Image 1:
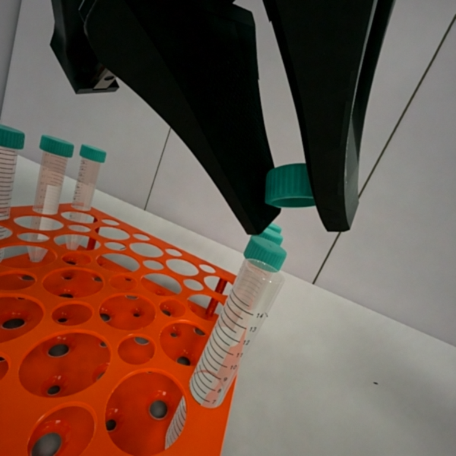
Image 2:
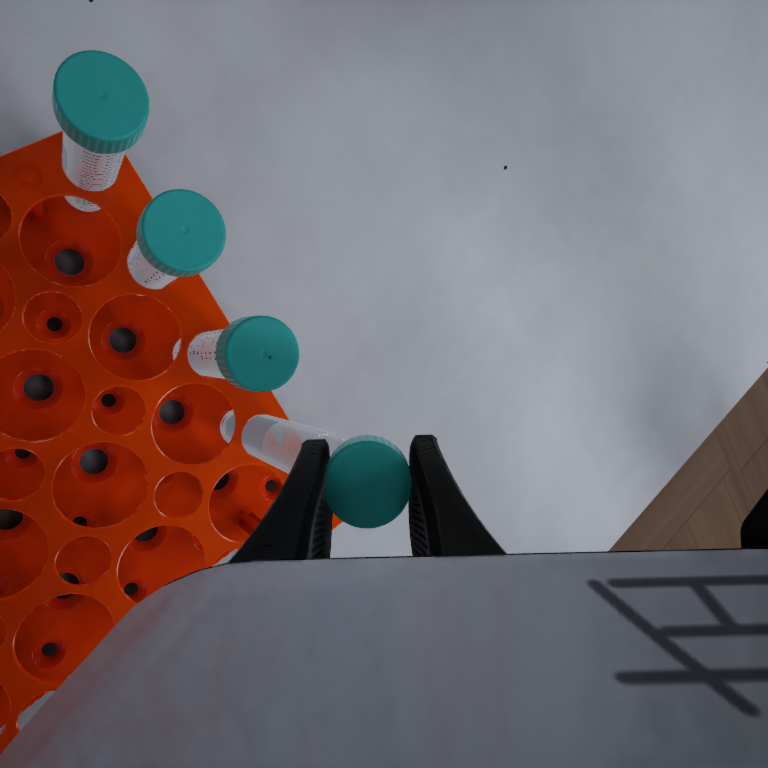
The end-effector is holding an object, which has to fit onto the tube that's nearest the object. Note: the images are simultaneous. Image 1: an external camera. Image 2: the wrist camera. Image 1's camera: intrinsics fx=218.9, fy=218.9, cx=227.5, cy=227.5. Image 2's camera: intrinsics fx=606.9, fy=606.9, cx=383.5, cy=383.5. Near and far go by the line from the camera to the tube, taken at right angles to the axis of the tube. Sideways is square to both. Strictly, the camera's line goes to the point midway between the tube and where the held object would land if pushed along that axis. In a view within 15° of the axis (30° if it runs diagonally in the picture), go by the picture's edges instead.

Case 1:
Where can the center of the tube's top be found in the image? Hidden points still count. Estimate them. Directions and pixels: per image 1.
[264, 270]
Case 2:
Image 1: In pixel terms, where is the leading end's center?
[296, 203]
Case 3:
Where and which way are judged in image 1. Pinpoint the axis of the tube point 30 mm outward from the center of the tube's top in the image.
[299, 196]
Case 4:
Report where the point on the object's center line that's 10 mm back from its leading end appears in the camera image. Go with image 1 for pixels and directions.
[296, 175]
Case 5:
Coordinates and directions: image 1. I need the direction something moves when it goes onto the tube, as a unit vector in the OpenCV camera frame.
[-0.37, 0.90, 0.24]
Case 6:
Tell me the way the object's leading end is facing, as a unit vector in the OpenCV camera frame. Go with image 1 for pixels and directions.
[-0.04, 1.00, -0.08]
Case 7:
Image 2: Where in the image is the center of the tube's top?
[326, 460]
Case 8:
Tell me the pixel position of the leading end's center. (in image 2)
[367, 477]
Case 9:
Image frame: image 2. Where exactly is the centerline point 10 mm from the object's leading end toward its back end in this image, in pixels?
[367, 484]
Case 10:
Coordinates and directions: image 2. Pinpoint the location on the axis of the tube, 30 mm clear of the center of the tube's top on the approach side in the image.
[372, 479]
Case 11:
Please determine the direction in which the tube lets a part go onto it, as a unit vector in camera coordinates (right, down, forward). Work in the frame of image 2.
[-0.47, -0.05, 0.88]
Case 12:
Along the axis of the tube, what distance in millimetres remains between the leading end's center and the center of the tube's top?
27.3 mm
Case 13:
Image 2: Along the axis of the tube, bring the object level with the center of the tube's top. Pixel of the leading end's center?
[325, 460]
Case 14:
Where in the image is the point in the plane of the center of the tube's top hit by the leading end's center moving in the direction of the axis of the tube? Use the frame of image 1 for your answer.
[264, 269]
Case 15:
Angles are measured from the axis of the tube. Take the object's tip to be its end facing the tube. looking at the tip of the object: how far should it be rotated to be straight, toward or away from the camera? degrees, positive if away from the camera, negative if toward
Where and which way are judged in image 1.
+14°
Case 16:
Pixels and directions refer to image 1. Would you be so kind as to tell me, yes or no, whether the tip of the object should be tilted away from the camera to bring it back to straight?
Yes
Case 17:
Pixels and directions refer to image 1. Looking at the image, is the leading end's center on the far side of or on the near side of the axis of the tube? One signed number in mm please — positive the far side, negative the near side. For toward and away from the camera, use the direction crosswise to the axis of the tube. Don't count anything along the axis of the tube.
0.1
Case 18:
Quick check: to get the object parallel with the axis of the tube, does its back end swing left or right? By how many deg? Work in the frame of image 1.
Right, 23 degrees
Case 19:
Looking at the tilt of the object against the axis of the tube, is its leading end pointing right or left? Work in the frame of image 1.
Right
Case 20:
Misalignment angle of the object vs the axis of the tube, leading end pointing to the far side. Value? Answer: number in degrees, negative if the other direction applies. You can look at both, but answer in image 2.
25
